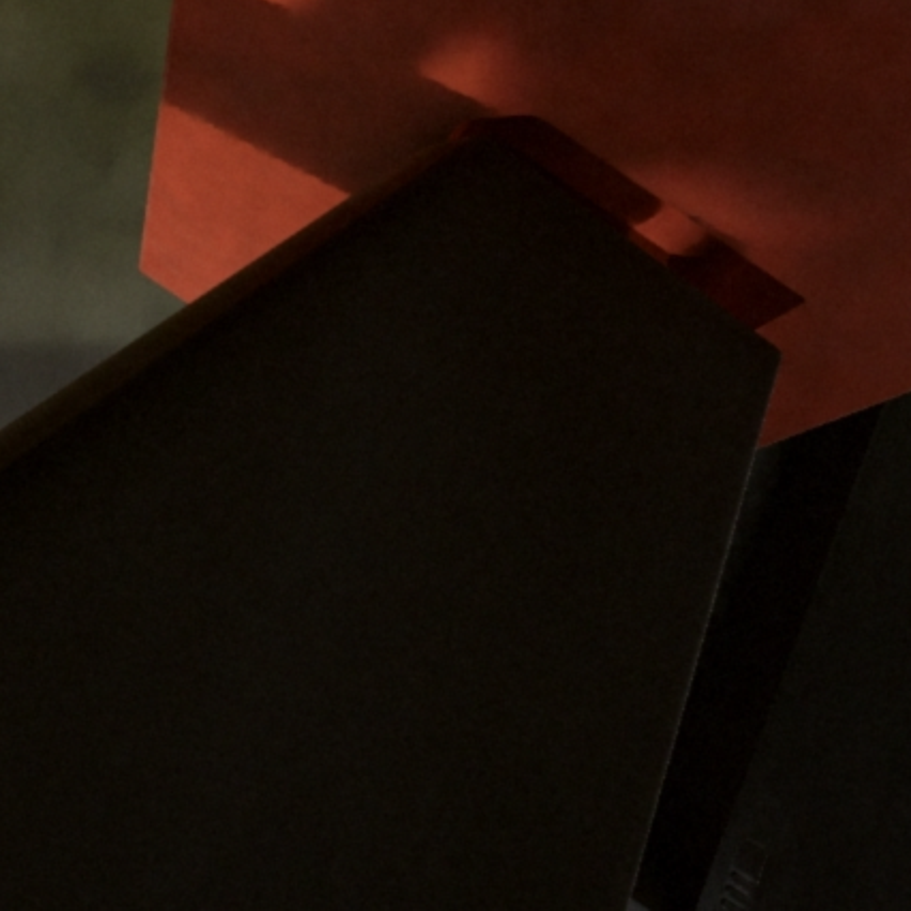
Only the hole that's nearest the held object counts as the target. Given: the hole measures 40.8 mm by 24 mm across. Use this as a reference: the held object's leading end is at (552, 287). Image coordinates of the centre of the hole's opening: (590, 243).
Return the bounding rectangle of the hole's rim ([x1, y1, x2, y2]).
[429, 114, 801, 360]
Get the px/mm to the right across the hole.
8.7
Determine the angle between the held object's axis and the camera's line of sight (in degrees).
46.0°
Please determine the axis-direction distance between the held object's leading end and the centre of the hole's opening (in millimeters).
9.2 mm
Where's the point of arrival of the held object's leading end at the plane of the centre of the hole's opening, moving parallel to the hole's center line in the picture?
(578, 225)
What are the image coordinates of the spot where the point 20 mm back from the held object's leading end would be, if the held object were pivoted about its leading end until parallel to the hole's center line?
(472, 474)
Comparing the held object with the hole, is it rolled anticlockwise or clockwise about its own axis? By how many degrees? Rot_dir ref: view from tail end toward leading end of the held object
Anticlockwise, 9.8°
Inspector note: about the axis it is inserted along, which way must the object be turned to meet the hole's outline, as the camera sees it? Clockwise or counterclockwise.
clockwise
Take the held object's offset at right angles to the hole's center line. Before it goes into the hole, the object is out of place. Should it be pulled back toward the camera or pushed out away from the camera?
Pushed out
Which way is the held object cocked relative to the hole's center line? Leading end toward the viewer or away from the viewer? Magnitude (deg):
Away, 10.1°
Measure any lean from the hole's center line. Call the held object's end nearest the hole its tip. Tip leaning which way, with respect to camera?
Away from the camera.
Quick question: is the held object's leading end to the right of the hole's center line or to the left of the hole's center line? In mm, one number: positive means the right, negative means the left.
-2.0
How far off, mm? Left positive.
2.0 mm
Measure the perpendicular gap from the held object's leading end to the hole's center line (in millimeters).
2.9 mm
